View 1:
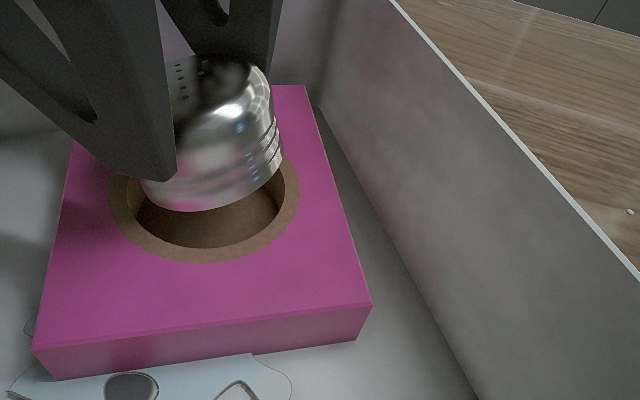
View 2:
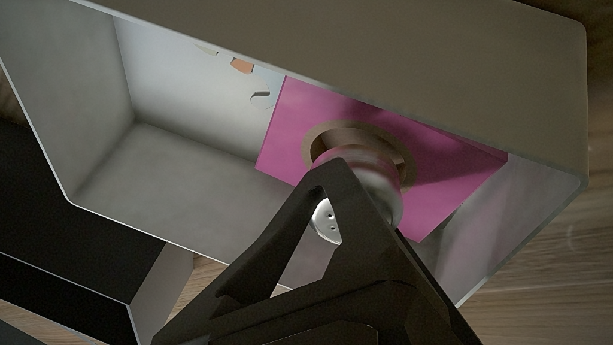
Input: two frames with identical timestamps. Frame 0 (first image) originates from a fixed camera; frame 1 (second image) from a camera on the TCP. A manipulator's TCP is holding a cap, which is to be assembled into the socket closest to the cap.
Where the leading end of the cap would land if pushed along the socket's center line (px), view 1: [214, 181]
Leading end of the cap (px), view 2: [353, 180]
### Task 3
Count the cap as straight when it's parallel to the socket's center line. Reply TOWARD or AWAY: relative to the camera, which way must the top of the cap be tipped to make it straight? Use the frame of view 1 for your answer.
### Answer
TOWARD
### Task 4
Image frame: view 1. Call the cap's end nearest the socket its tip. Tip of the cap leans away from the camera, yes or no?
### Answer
No
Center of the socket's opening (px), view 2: [357, 163]
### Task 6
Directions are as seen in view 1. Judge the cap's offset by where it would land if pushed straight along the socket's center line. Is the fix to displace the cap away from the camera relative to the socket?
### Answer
No
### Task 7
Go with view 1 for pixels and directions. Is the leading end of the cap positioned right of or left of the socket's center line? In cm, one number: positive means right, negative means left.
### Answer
0.2
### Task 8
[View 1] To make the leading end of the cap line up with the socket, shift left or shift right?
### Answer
Left
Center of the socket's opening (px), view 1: [208, 185]
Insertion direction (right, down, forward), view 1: [-0.15, 0.65, 0.75]
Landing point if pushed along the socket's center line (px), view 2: [358, 167]
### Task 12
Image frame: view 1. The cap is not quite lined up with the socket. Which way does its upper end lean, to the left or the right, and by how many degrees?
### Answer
To the left, 15.3°
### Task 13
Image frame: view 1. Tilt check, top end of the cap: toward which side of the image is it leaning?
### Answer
Left
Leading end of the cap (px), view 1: [214, 161]
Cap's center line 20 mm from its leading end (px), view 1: [183, 84]
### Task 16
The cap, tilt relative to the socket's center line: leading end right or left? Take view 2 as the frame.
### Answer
Left
